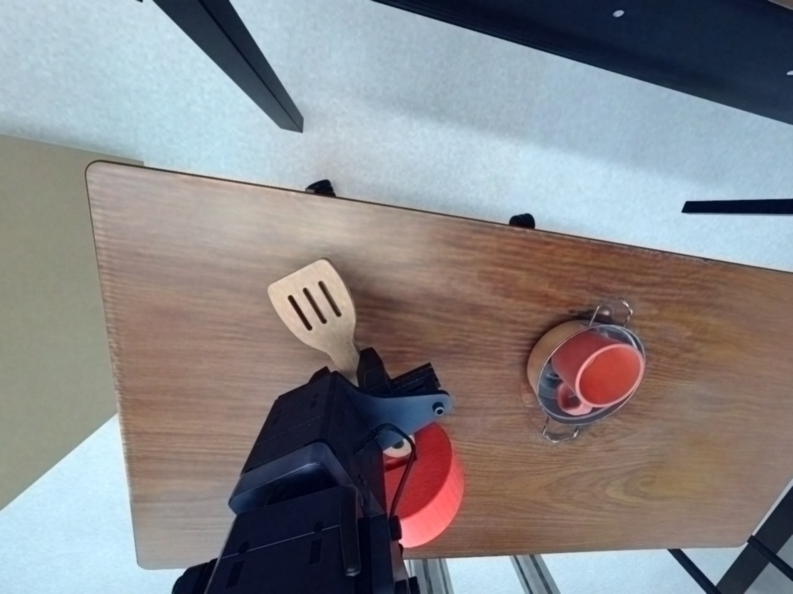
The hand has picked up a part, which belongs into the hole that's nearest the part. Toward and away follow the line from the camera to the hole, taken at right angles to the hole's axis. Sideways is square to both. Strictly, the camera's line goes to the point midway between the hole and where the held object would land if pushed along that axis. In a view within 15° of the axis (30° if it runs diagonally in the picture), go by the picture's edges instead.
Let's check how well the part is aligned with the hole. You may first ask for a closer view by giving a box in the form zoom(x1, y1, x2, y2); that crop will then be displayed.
zoom(350, 400, 450, 500)
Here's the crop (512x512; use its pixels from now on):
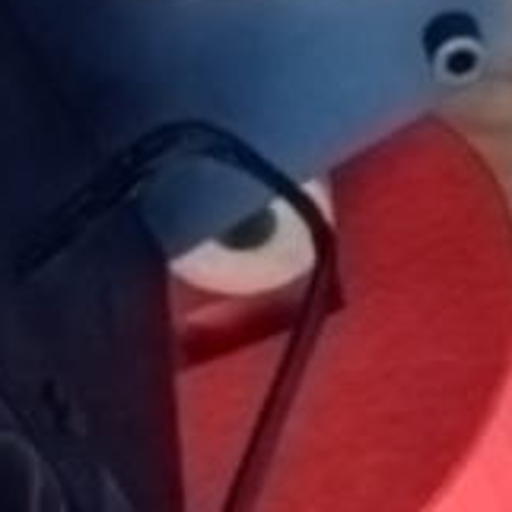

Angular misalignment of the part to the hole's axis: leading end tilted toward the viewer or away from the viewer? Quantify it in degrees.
Toward, 1 degree

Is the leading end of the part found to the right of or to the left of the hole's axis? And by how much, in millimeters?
Right, 6.2 mm

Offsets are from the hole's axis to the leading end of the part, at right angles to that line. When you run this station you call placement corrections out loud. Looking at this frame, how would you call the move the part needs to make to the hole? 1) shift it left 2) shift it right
1

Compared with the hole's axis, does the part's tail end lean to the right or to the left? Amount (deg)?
Left, 1 degree
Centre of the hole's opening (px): (255, 314)
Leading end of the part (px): (278, 266)
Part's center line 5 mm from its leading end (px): (264, 243)
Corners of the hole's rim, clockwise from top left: (169, 321), (337, 255), (346, 308), (171, 376)
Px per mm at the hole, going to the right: 7.2
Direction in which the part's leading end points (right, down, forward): [0.41, 0.85, 0.32]
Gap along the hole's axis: 4.7 mm
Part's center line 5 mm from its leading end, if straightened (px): (265, 243)
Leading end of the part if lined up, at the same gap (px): (242, 293)
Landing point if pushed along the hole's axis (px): (290, 288)
